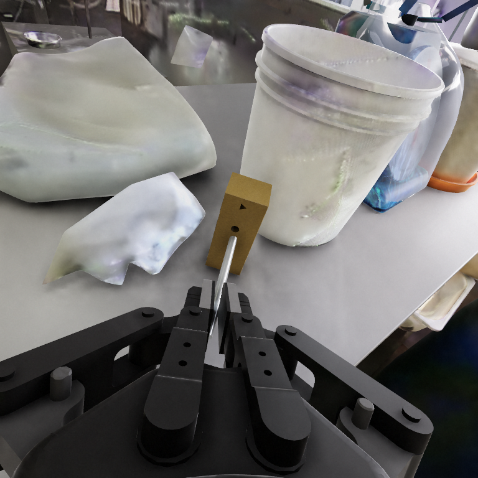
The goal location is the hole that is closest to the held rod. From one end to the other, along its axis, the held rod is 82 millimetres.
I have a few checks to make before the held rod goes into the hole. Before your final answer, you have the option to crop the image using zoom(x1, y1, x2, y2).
zoom(180, 190, 280, 290)
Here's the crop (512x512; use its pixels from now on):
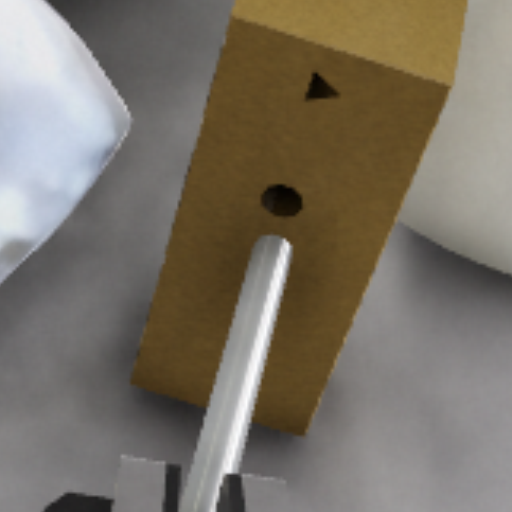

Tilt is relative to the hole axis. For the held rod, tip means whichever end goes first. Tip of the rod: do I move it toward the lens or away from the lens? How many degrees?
Toward the lens, 2°

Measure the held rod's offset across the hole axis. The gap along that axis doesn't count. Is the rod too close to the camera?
No.

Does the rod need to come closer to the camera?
Yes.

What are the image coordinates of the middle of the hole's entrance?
(282, 201)

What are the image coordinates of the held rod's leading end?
(273, 249)

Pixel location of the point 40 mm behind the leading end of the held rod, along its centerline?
(218, 453)

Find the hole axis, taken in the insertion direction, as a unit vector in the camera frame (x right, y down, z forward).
[0.17, -0.67, 0.72]

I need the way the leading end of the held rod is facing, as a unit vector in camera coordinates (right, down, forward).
[0.16, -0.65, 0.74]

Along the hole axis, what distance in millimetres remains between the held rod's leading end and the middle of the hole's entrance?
5.7 mm

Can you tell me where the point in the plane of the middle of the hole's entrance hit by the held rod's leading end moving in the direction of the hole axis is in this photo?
(280, 224)

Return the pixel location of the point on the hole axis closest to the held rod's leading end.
(274, 226)
